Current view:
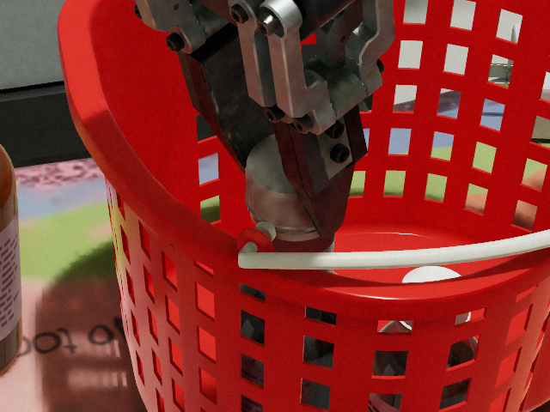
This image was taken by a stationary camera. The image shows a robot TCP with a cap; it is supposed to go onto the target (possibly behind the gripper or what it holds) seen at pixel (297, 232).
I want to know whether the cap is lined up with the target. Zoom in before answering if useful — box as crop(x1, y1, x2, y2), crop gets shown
crop(220, 140, 370, 290)
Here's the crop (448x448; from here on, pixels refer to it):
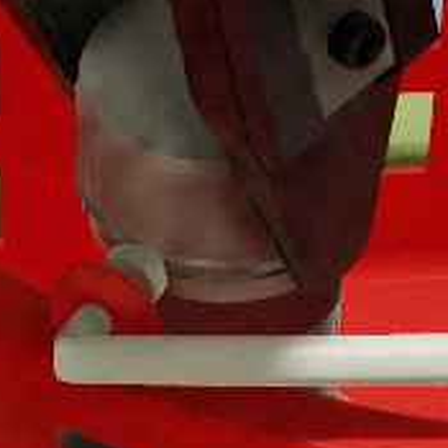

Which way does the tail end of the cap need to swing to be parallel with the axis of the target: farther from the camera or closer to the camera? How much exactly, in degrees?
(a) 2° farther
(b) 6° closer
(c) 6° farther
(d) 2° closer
c

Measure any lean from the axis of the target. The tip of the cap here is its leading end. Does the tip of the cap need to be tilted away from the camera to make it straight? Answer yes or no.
no

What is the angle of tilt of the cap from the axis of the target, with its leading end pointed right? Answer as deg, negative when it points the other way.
6

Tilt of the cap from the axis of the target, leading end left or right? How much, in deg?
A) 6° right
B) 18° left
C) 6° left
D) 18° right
A

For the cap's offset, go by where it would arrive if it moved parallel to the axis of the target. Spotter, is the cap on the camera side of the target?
No

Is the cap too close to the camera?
No.
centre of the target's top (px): [232, 277]
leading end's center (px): [231, 203]
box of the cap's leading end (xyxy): [87, 104, 377, 306]
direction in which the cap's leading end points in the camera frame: [0.06, 0.72, 0.69]
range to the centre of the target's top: 61.0 cm
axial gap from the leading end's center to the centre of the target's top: 7.0 mm
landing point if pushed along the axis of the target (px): [228, 259]
